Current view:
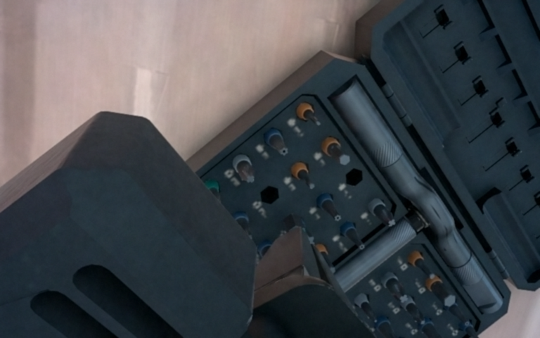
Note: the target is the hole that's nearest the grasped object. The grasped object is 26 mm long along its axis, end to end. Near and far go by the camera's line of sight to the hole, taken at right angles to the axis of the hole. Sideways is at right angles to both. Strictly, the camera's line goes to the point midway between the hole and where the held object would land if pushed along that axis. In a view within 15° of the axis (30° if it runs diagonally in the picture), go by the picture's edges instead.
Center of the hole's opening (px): (269, 194)
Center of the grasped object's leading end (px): (291, 220)
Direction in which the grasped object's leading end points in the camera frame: [-0.15, -0.42, 0.89]
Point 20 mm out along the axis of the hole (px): (284, 218)
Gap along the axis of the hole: 10.8 mm
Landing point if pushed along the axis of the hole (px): (283, 208)
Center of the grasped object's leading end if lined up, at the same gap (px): (277, 207)

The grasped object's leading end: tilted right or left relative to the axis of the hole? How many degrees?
7° right

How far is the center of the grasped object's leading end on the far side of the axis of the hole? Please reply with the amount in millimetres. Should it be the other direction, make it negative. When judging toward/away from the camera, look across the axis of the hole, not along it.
8.4

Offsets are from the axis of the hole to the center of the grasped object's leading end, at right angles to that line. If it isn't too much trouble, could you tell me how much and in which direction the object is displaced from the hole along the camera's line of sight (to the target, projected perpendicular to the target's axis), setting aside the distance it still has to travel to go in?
8.4 mm away from the camera
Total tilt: 7°
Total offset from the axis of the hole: 8.7 mm
